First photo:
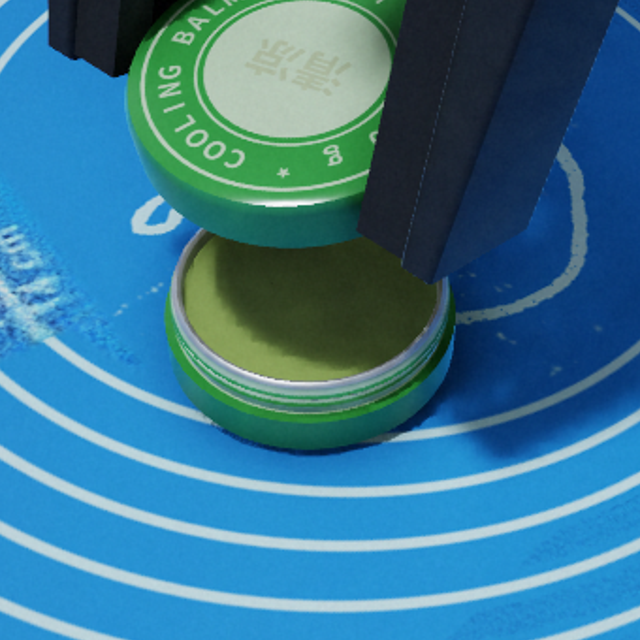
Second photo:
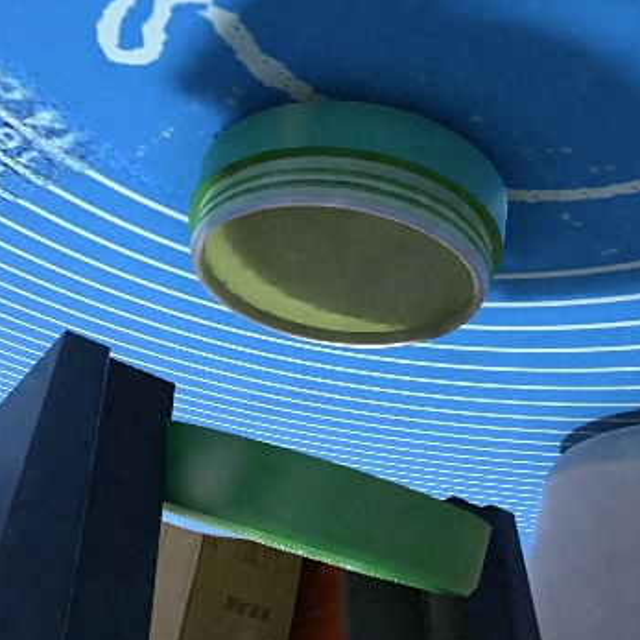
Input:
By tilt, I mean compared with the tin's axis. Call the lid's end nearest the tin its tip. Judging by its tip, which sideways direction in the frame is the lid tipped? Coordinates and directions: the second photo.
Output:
Right
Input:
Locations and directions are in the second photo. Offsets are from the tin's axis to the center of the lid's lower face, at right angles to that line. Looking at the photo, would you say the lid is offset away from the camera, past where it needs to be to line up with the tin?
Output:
No
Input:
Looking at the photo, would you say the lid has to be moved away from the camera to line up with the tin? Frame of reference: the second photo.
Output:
Yes
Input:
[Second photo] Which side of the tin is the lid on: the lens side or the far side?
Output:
the lens side
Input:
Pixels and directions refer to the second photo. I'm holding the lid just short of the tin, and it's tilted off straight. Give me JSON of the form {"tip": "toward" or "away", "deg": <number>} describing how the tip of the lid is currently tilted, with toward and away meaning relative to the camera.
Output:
{"tip": "toward", "deg": 7.6}
